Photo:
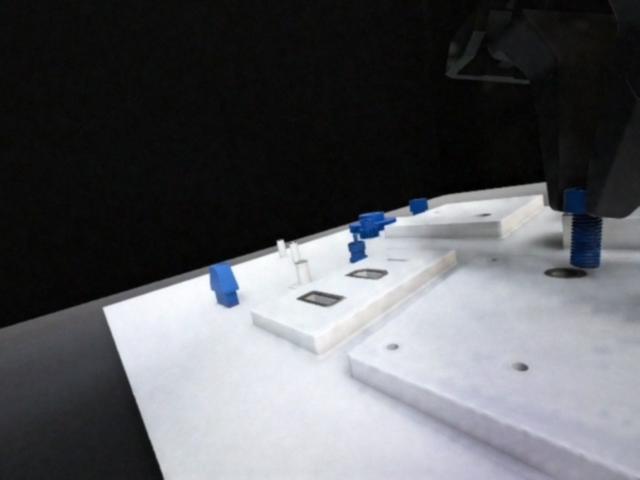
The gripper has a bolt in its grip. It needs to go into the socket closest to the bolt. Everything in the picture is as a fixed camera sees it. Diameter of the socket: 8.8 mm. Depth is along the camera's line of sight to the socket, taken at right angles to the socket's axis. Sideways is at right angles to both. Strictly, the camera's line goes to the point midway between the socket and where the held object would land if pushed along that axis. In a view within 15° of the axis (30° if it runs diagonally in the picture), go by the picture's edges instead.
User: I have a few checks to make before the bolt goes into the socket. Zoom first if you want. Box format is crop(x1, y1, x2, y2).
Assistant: crop(520, 180, 640, 300)
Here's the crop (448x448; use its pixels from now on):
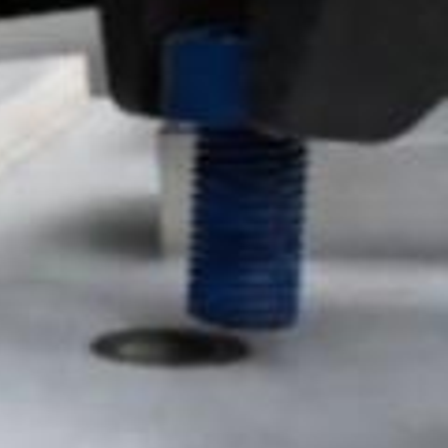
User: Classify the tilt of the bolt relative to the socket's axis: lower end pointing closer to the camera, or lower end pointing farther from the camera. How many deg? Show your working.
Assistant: Lower end at (240, 317)
10 mm back along its center line: (245, 220)
If it were straight, that would be at (236, 220)
The difference has a component of 0.4 px closer to the camera
At about 2.4 px/mm, that's 0.4 / 2.4 = 0.2 mm
Its top leans asin(0.2 / 10) = 1° that way, so its lower end points farther from the camera
So: Farther, 1°
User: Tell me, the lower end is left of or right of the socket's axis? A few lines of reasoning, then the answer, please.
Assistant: Lower end at (240, 317), socket at (168, 346)
Gap along the axis ≈ 3.9 mm
Pushed straight in, it lands at (241, 354)
Its miss has a component of 73.1 px right
Scale that way ≈ 13.23 px/mm
Offset = 73.1 / 13.23 = 5.5 mm
So: Right
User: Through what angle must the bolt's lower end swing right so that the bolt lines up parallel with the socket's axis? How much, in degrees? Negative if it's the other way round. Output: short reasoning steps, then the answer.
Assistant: Lower end at (240, 317)
10 mm back along its center line: (245, 220)
If it were straight, that would be at (236, 220)
The difference has a component of 8.1 px right
At about 14.09 px/mm, that's 8.1 / 14.09 = 0.6 mm
Its top leans asin(0.6 / 10) = 3° that way, so its lower end points left
So: +3
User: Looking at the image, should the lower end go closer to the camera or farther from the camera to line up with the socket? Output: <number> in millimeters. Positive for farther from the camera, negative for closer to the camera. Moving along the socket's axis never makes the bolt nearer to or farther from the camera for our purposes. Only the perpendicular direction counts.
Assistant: +1.4
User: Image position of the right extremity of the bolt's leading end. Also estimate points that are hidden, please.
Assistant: (299, 321)
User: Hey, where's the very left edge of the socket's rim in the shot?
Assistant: (113, 344)
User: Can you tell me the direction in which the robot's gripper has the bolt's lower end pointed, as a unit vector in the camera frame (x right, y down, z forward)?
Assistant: [0.15, 0.97, 0.20]
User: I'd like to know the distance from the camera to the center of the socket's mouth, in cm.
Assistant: 14.6 cm
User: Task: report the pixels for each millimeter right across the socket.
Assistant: 12.7
